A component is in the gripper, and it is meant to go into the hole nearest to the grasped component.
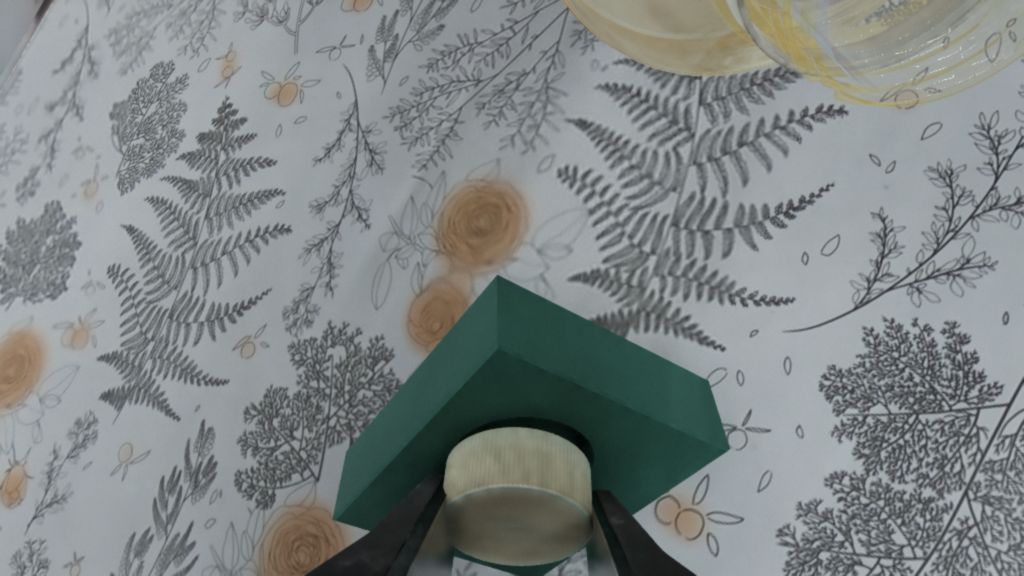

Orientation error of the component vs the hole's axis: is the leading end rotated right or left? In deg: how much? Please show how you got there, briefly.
Leading end at [518, 471]
10 mm back along its center line: [516, 514]
If it were straight, that would be at [519, 514]
The difference has a component of 3.1 px left
At about 5.0 px/mm, that's 3.1 / 5.0 = 0.6 mm
Its back end leans asin(0.6 / 10) = 3° that way, so its leading end points right
Final answer: Right, 3 degrees
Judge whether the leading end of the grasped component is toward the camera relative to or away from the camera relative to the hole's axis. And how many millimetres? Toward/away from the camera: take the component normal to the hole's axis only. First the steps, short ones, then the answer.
Leading end at [518, 471], hole at [522, 461]
Gap along the axis ≈ 3.6 mm
Pushed straight in, it lands at [517, 456]
Its miss has a component of 5.2 px toward the camera
Scale that way ≈ 2.69 px/mm
Offset = 5.2 / 2.69 = 1.9 mm
Final answer: Toward, 1.9 mm
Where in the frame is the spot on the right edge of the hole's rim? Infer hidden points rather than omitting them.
[594, 459]
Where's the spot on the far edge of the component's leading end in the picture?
[519, 510]
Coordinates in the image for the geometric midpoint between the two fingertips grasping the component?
[518, 476]
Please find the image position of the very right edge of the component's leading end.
[590, 473]
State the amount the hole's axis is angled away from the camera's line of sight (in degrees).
56 degrees
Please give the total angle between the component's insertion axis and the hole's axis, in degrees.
4 degrees
